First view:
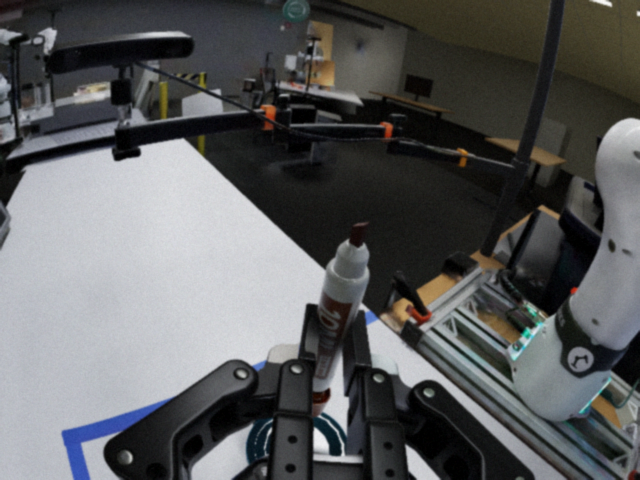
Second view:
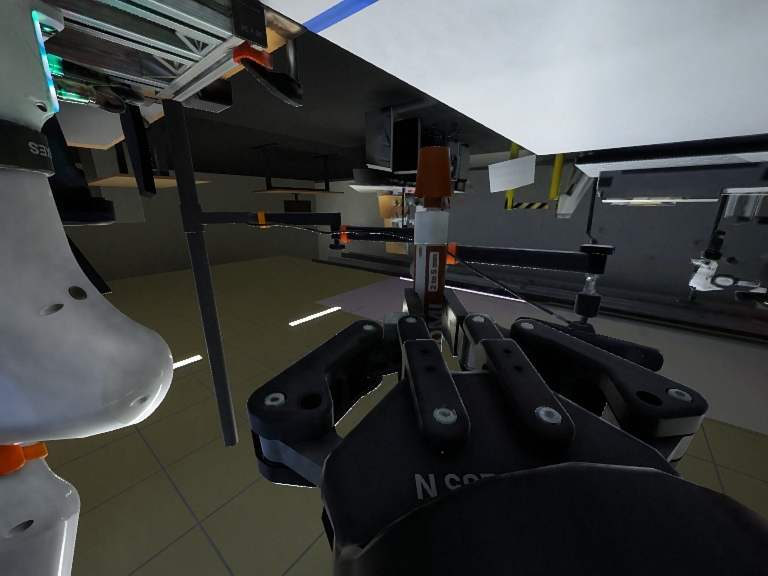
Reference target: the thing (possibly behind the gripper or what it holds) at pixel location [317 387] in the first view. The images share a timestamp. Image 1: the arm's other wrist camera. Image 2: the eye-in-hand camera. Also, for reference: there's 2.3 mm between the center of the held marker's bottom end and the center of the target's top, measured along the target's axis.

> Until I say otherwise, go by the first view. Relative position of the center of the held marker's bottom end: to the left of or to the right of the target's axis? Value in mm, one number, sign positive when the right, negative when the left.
-1.2
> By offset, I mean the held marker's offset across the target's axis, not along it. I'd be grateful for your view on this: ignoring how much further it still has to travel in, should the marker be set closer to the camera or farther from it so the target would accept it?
closer
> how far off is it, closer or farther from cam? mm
farther, 4.7 mm
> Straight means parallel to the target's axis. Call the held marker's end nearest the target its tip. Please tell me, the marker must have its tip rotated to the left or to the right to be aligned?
To the right.
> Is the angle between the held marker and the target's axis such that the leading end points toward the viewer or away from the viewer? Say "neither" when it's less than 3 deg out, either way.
away
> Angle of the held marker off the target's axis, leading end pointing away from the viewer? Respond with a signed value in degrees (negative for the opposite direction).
4.9
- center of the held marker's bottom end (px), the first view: (317, 379)
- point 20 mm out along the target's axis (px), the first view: (321, 369)
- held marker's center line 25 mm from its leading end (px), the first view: (323, 358)
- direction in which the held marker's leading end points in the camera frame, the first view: [-0.14, 0.79, 0.60]
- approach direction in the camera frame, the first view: [-0.12, 0.84, 0.53]
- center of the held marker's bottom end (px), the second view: (431, 212)
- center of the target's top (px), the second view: (432, 207)
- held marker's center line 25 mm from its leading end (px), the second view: (429, 259)
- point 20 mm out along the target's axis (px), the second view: (431, 246)
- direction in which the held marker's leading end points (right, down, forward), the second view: [0.01, -0.98, -0.18]
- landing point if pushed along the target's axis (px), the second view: (431, 207)
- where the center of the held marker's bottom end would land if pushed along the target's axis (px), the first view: (316, 380)
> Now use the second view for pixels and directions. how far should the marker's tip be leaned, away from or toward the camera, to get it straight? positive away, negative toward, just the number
-5.2°
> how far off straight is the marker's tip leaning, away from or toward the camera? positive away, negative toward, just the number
+5.2°
